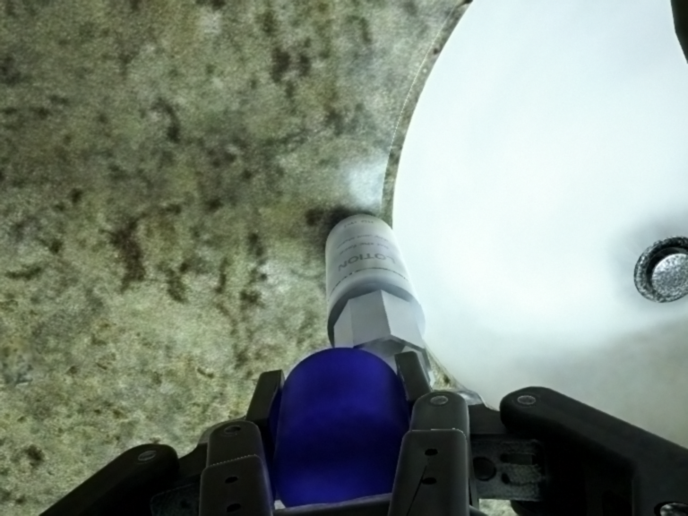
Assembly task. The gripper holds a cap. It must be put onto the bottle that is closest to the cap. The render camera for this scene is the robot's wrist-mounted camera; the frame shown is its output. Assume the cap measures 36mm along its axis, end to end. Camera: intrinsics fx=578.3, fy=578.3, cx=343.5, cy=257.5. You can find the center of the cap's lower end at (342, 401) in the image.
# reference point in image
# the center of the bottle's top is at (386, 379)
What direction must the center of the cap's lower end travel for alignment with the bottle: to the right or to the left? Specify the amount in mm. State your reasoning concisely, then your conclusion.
Leading end at (342, 401), bottle at (386, 379)
Gap along the axis ≈ 7.7 mm
Pushed straight on, it lands at (341, 387)
Its miss has a component of 45.6 px to the left
Scale that way ≈ 3.27 px/mm
Offset = 45.6 / 3.27 = 13.9 mm
Final answer: Right, 13.9 mm
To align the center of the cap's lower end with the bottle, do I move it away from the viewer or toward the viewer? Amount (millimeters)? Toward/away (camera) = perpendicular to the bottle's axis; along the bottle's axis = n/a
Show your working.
Leading end at (342, 401), bottle at (386, 379)
Gap along the axis ≈ 7.7 mm
Pushed straight on, it lands at (341, 387)
Its miss has a component of 1.6 px away from the viewer
Scale that way ≈ 2.79 px/mm
Offset = 1.6 / 2.79 = 0.6 mm
Final answer: Toward, 0.6 mm
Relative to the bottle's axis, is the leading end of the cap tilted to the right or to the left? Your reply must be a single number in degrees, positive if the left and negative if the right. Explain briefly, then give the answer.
Leading end at (342, 401)
30 mm back along its center line: (344, 471)
If it were straight, that would be at (347, 473)
The difference has a component of 2.3 px to the left
At about 4.08 px/mm, that's 2.3 / 4.08 = 0.6 mm
Its rear end leans asin(0.6 / 30) = 1° that way, so its leading end points to the right
Final answer: -1
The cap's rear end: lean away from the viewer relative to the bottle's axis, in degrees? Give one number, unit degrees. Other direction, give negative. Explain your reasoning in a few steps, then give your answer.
Leading end at (342, 401)
30 mm back along its center line: (344, 471)
If it were straight, that would be at (347, 473)
The difference has a component of 2.3 px toward the viewer
At about 3.27 px/mm, that's 2.3 / 3.27 = 0.7 mm
Its rear end leans asin(0.7 / 30) = 1° that way, so its leading end points away from the viewer
Final answer: -1
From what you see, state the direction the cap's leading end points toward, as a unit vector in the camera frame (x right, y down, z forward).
[-0.02, -0.34, 0.94]
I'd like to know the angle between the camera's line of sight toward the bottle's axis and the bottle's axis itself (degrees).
33 degrees
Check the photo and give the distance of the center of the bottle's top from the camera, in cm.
18.1 cm
